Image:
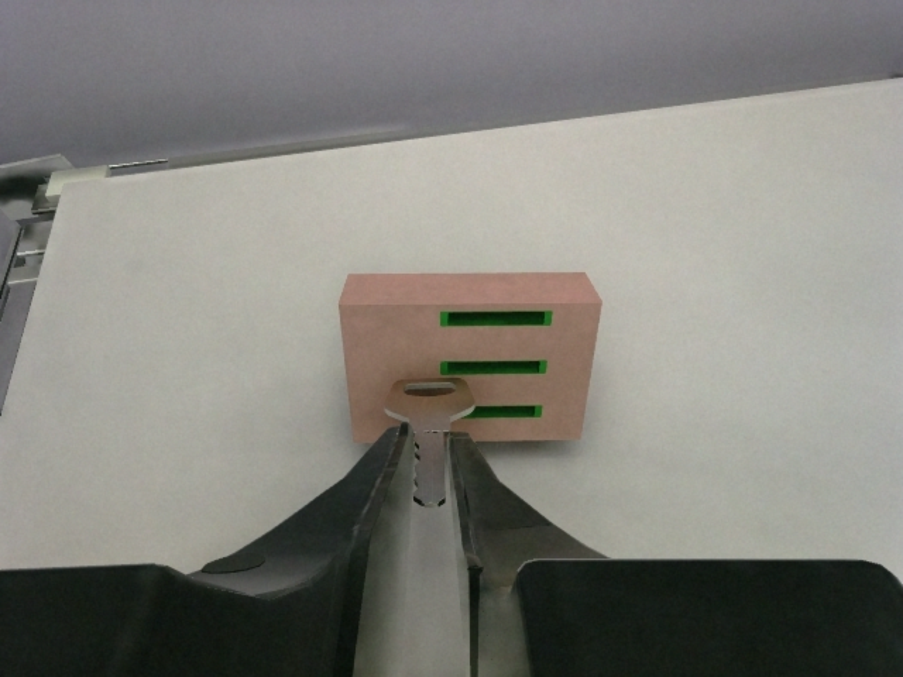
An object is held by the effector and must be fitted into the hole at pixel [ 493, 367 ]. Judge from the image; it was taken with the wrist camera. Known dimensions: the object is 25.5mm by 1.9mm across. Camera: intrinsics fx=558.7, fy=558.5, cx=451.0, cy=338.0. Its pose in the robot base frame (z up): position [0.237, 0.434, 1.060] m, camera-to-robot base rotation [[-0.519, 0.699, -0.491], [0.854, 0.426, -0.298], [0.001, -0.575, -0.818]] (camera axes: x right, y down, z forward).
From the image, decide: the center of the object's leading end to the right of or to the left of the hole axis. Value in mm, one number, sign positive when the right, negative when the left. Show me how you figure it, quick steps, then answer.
Leading end at (429, 380), hole at (493, 367)
Gap along the axis ≈ 2.9 mm
Pushed straight in, it lands at (429, 375)
Its miss has a component of 64.2 px to the left
Scale that way ≈ 3.3 px/mm
Offset = 64.2 / 3.3 = 19.5 mm
Final answer: -19.5
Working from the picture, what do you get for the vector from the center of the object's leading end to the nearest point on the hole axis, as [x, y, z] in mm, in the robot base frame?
[-11.3, 15.7, 1.9]
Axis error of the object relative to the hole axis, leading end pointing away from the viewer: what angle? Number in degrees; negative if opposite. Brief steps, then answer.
If it were straight, the object would be seen about 34° from end-on
It's seen about 33° from end-on
Its rear end leans 34 - 33 = 1° toward the viewer, so its leading end points away from the viewer
Final answer: 1
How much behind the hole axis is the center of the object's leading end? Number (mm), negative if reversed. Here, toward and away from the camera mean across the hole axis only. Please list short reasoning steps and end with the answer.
Leading end at (429, 380), hole at (493, 367)
Gap along the axis ≈ 2.9 mm
Pushed straight in, it lands at (429, 375)
Its miss has a component of 2.4 px away from the viewer
Scale that way ≈ 2.75 px/mm
Offset = 2.4 / 2.75 = 0.9 mm
Final answer: 0.9
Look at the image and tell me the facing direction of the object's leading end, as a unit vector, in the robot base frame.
[-0.75, -0.49, -0.44]
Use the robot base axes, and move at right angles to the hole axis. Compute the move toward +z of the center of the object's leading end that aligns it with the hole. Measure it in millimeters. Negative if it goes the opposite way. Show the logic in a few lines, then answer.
Move to the right ≈ 19.4 mm, along [-0.57, 0.82, 0.06]
Move away from the viewer ≈ -0.9 mm, along [0.31, 0.28, -0.91]
z: 19.4 × 0.06 + -0.9 × -0.91 = 2.0 mm
Final answer: 2.0
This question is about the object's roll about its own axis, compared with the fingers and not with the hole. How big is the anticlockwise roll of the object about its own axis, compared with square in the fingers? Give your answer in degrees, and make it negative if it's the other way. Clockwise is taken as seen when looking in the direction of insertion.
-1
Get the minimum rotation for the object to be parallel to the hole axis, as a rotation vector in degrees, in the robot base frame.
[-1, 1, 0]
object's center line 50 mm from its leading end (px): (428, 504)
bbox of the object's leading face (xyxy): [395, 376, 464, 384]
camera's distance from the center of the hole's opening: 17.0 cm
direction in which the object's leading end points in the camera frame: [-0.03, -0.48, 0.88]
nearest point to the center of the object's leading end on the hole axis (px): (494, 373)
